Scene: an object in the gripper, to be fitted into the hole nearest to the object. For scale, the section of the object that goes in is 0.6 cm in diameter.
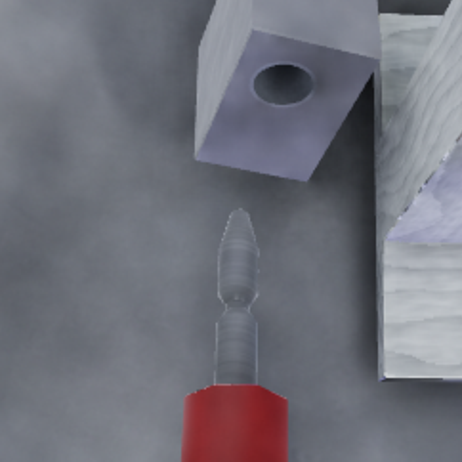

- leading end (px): (239, 213)
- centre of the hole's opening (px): (283, 85)
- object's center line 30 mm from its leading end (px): (235, 390)
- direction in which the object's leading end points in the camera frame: [0.00, -0.85, 0.53]
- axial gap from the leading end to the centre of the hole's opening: 27.5 mm
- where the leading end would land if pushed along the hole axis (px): (241, 80)
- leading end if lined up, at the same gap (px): (285, 217)
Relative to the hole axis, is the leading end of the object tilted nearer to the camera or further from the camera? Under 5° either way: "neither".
neither
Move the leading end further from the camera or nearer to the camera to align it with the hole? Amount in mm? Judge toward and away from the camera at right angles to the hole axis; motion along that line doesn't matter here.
further, 1.3 mm
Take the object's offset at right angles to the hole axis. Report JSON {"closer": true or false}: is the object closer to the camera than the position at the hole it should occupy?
{"closer": true}
